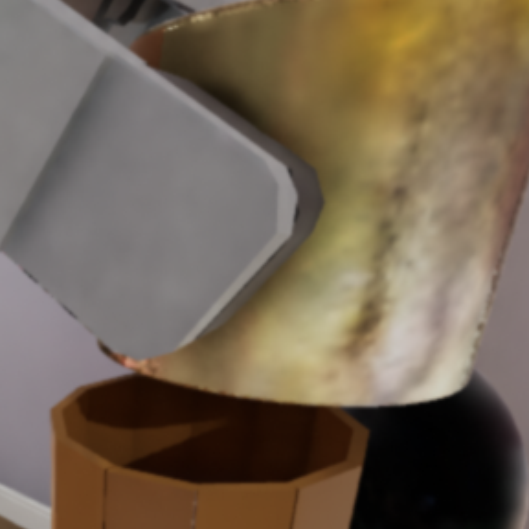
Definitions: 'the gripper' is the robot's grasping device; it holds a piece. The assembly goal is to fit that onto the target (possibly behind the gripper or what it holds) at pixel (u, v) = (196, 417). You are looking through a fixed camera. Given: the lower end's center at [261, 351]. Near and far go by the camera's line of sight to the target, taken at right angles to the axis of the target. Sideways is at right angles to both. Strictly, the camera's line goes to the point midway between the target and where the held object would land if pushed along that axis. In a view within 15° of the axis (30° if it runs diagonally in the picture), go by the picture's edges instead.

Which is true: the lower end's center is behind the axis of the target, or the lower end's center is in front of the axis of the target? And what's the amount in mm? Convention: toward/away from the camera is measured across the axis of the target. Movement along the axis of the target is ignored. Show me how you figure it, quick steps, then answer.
Lower end at [261, 351], target at [196, 417]
Gap along the axis ≈ 5.2 mm
Pushed straight on, it lands at [256, 390]
Its miss has a component of 32.0 px away from the viewer
Scale that way ≈ 2.95 px/mm
Offset = 32.0 / 2.95 = 10.8 mm
Final answer: Behind, 10.8 mm
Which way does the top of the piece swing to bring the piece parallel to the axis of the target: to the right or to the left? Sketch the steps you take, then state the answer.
Lower end at [261, 351]
30 mm back along its center line: [313, 79]
If it were straight, that would be at [297, 79]
The difference has a component of 16.1 px to the right
At about 10.97 px/mm, that's 16.1 / 10.97 = 1.5 mm
Its top leans asin(1.5 / 30) = 3° that way, so its lower end points to the left
Final answer: Left
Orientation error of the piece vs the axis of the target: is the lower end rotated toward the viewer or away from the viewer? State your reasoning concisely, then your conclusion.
If it were straight, the piece would be seen about 73° from end-on
It's seen about 76° from end-on
Its top leans 76 - 73 = 3° away from the viewer, so its lower end points toward the viewer
Final answer: Toward
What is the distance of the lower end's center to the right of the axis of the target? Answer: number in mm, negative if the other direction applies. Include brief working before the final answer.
Lower end at [261, 351], target at [196, 417]
Gap along the axis ≈ 5.2 mm
Pushed straight on, it lands at [256, 390]
Its miss has a component of 56.4 px to the right
Scale that way ≈ 8.99 px/mm
Offset = 56.4 / 8.99 = 6.3 mm
Final answer: 6.3
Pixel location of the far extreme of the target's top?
[206, 371]
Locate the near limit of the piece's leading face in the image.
[263, 402]
